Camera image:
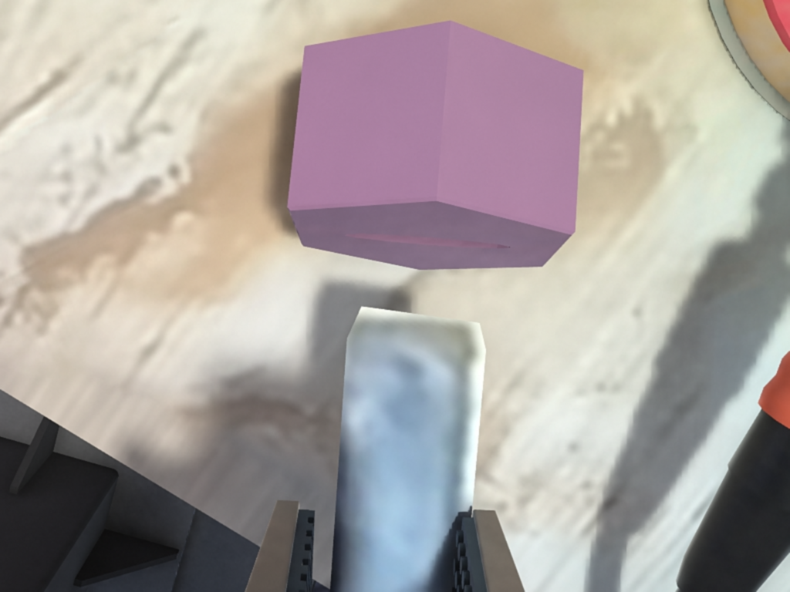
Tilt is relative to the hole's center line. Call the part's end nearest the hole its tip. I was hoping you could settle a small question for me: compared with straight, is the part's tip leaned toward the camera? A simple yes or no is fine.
Yes
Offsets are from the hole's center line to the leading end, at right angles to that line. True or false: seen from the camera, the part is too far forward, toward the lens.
False
